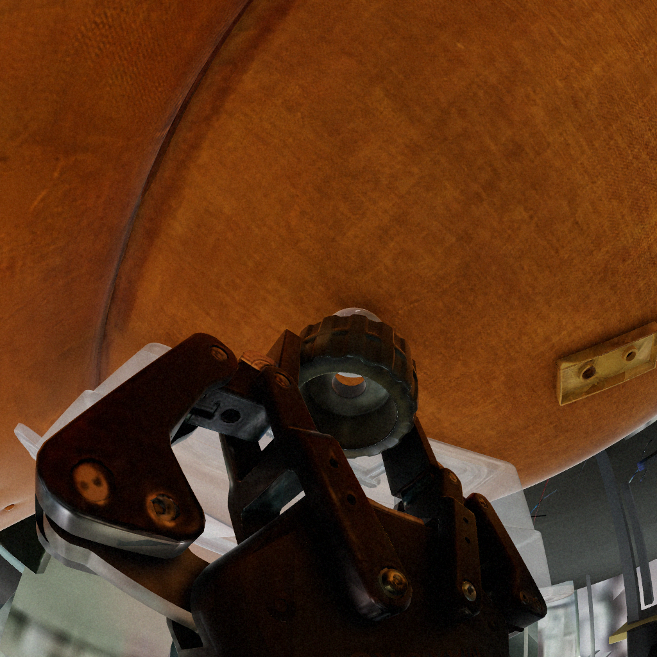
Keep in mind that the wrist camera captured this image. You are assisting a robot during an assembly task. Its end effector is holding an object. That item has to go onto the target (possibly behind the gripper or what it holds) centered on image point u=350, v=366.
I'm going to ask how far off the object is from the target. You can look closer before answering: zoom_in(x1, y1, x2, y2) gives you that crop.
zoom_in(230, 270, 460, 500)
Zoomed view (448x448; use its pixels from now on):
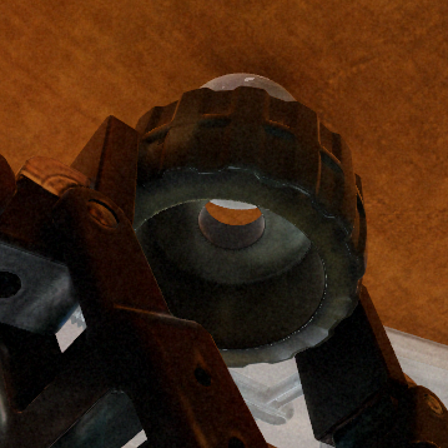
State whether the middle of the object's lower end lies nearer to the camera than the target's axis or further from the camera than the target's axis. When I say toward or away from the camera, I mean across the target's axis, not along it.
nearer
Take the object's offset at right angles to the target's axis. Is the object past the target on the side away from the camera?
No
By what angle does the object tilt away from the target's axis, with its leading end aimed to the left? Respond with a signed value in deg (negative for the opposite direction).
0
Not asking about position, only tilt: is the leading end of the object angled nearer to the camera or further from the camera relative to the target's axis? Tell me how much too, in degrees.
10° further
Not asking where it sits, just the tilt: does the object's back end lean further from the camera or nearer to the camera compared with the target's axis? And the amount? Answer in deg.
10° nearer
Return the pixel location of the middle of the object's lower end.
(235,198)
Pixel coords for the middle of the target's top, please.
(234,188)
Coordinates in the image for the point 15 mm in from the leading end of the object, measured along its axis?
(229,237)
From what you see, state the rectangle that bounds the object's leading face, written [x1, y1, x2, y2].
[112, 83, 360, 289]
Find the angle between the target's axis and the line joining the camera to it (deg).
45
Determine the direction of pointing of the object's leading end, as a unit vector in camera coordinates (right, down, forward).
[0.14, -0.47, 0.87]
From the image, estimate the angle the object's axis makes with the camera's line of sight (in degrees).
36
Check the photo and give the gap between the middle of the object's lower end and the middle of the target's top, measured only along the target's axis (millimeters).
5.9
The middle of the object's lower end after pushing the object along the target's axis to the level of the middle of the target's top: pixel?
(237,181)
